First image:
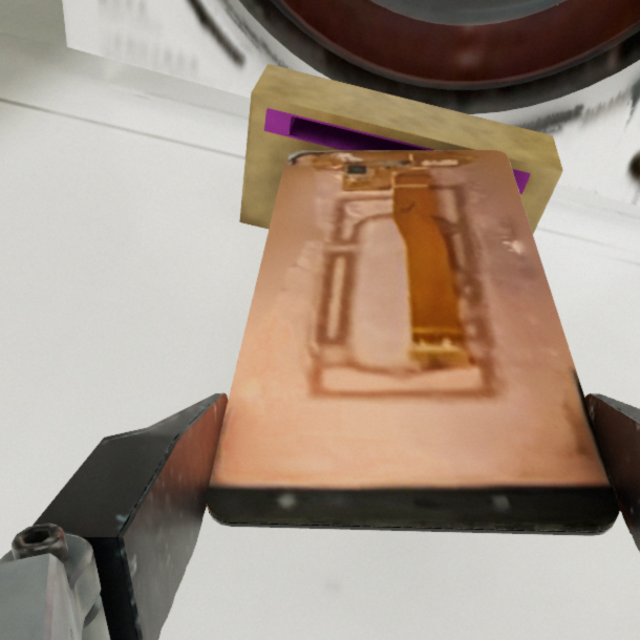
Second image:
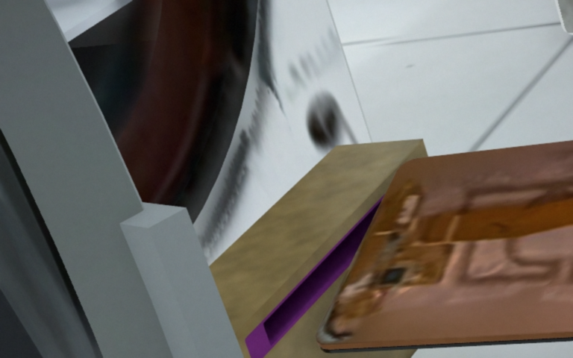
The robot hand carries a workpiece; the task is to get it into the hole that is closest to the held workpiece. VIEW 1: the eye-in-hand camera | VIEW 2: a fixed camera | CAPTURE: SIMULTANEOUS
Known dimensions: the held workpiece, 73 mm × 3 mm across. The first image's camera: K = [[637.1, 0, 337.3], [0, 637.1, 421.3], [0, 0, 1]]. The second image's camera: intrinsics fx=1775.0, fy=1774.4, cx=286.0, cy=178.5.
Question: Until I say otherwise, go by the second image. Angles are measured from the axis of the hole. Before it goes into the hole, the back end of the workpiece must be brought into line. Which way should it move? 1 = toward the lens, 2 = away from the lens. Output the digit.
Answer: 1
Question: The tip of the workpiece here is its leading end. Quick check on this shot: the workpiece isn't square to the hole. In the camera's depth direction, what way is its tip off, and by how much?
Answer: Toward the camera, 3.0°
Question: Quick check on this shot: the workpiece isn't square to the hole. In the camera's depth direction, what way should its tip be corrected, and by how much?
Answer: Away from the camera, 3.0°
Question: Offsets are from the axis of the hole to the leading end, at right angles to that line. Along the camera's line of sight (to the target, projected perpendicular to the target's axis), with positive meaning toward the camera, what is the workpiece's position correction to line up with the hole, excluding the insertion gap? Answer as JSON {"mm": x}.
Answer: {"mm": -2.0}
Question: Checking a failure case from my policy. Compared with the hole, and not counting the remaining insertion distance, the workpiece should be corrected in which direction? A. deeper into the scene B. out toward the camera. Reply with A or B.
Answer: A
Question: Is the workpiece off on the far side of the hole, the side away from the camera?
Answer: No
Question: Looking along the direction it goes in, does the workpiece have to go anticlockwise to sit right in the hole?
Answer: No
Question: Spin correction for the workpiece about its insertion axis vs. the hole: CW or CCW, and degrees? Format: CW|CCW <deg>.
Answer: CW 12.5
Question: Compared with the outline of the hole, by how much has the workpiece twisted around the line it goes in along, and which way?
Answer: Anticlockwise, 12.5°.
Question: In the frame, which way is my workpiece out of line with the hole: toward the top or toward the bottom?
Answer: top
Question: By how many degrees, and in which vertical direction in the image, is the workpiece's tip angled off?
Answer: 2.3° down
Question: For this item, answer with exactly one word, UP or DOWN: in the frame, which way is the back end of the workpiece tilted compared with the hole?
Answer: UP
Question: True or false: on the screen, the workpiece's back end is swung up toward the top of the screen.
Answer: True
